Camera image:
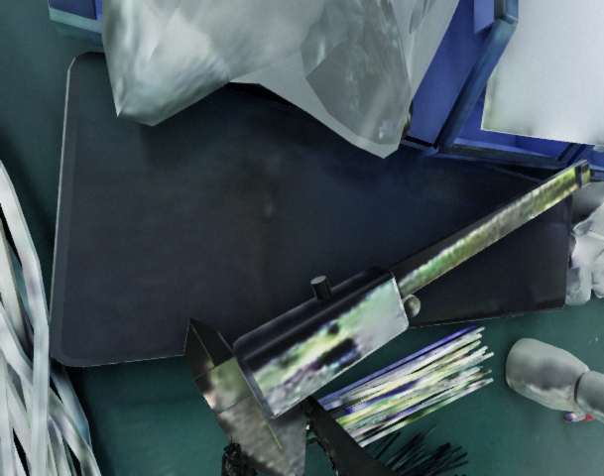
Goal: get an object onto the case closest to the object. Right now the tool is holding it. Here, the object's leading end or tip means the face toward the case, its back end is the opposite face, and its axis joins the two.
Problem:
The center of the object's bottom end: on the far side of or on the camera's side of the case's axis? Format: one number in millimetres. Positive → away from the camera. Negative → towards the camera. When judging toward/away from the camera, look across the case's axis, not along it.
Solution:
0
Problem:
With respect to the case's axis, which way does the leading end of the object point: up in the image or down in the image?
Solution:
Up
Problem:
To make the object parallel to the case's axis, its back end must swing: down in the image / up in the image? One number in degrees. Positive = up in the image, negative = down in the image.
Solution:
5
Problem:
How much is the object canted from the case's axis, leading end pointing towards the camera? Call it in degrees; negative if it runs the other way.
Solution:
-1
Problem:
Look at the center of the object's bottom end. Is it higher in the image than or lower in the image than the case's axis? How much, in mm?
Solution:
4 mm lower
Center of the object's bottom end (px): [461, 248]
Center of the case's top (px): [434, 238]
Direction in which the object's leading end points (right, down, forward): [-0.52, -0.13, 0.85]
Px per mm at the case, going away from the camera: 1.3
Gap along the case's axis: 21 mm
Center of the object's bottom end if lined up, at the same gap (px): [462, 239]
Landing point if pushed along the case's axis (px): [433, 245]
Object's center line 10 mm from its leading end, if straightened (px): [476, 249]
